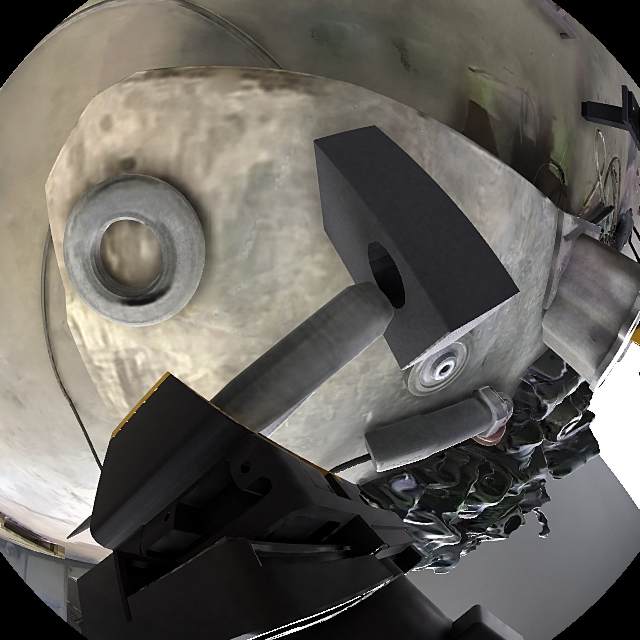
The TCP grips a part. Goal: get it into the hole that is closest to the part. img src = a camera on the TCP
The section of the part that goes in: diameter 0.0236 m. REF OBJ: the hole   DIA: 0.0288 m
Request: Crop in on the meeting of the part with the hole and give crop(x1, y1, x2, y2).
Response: crop(170, 180, 440, 450)
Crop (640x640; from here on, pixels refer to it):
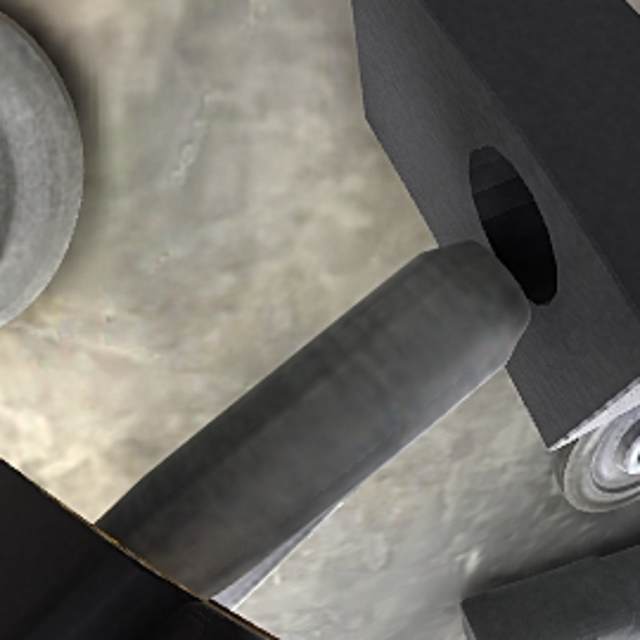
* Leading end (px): x=495, y=280
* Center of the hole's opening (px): x=510, y=225
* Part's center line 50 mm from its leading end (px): x=267, y=467

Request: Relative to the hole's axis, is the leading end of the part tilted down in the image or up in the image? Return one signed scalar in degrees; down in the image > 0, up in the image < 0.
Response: -15.1

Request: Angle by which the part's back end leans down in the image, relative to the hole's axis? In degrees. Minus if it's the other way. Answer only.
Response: 15.1
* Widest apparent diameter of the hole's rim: 175 px
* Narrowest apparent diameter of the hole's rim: 59 px
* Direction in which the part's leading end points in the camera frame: [0.77, -0.63, 0.08]

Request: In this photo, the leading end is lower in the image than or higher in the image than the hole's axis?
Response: Lower
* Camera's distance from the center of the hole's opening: 10.9 cm

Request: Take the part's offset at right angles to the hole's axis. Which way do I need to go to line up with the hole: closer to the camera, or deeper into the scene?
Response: Closer to the camera.

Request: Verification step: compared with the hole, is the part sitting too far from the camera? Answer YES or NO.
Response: YES
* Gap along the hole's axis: 5 mm
